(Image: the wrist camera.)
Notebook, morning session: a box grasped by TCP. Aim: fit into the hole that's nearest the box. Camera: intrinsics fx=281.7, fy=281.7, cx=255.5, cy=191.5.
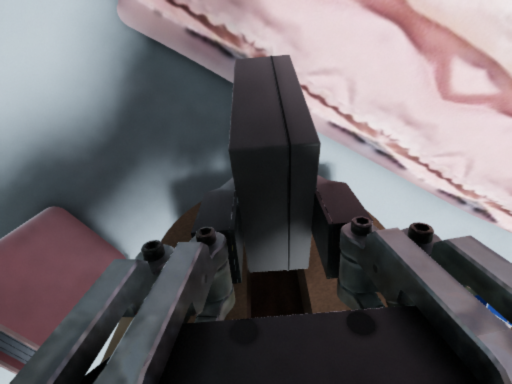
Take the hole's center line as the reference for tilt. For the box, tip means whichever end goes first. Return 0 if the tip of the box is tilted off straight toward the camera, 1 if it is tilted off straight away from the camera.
1

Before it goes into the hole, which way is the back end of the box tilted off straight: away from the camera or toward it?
The back end is tilted 5° toward the camera.

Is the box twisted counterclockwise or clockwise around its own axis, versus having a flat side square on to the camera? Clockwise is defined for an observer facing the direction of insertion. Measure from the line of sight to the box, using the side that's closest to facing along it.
counterclockwise

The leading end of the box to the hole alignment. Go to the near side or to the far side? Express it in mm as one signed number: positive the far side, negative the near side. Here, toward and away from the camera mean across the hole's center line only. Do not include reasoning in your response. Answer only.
-22

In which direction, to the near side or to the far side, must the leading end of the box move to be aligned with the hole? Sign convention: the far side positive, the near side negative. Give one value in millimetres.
-22

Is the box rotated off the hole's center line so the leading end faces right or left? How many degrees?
0°

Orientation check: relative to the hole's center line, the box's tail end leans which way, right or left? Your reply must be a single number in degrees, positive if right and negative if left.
0
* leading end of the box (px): (272, 209)
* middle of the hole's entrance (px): (273, 252)
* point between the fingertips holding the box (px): (271, 176)
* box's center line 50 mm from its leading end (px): (268, 133)
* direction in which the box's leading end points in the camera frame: [0.07, 0.72, 0.69]
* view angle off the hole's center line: 40°
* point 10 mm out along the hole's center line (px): (272, 239)
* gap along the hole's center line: 11 mm
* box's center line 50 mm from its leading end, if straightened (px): (269, 128)
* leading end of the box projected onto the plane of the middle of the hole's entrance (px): (273, 223)
